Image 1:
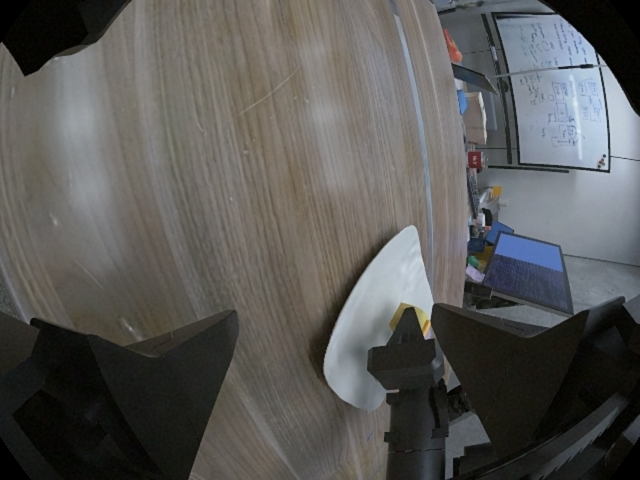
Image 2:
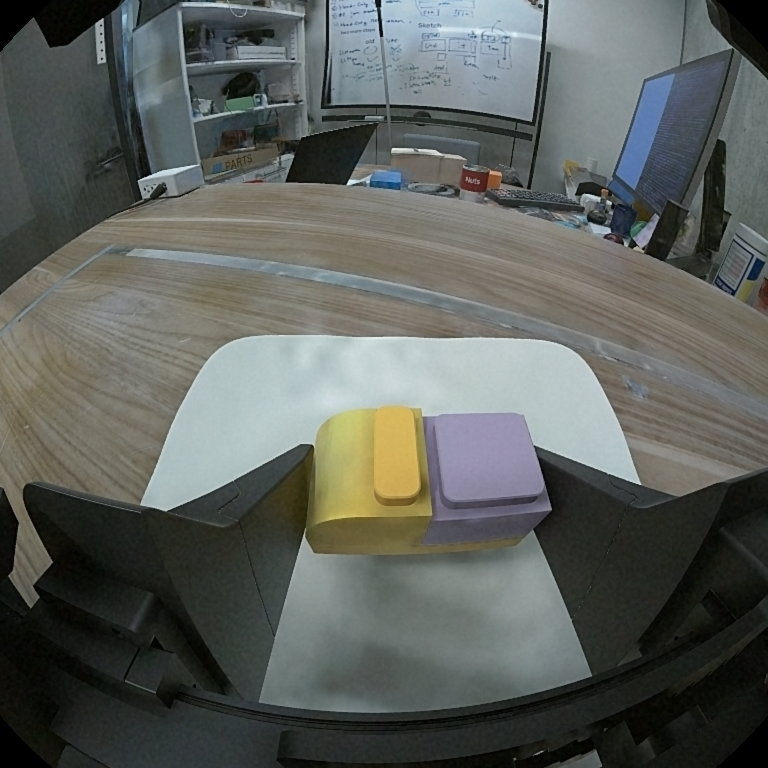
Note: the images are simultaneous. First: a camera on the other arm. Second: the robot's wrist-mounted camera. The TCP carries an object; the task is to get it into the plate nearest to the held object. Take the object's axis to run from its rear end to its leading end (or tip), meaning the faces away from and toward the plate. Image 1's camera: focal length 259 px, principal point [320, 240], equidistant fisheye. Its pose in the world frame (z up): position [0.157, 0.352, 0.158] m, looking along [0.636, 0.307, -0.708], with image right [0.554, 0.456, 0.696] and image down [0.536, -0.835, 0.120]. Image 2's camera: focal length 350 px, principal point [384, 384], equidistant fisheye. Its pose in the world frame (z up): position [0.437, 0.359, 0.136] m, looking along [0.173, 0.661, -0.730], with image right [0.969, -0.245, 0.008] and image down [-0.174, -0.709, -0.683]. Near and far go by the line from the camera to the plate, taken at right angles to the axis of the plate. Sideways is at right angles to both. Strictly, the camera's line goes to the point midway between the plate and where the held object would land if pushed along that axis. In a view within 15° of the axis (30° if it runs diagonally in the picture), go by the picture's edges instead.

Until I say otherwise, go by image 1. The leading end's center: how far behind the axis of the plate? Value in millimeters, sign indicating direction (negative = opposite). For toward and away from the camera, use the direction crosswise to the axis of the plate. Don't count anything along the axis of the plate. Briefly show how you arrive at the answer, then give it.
Image 1: leading end at [400, 326], plate at [389, 327]
Image 2: leading end at [415, 508], plate at [403, 539]
Let g be the gap along the axis, d the offset away from image 1's camera, and s the offset downward in image 1
s ≈ -5.7 mm
In image 1 it looks 12.1 mm out along the axis: 0.91 g + 0.42 d = 12.1
In image 2 it looks 1.9 mm across the axis (right is positive): 0.83 d + 0.56 s = 1.9
Solving: g = 10.5 mm, d = 6.1 mm
Answer: 6.1
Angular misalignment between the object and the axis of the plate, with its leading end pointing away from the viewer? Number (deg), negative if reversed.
-1
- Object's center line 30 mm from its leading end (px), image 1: [421, 332]
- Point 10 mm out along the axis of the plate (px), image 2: [405, 530]
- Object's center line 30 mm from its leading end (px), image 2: [426, 461]
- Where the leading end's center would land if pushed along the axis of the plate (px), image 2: [412, 519]
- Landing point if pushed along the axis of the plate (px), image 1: [393, 323]
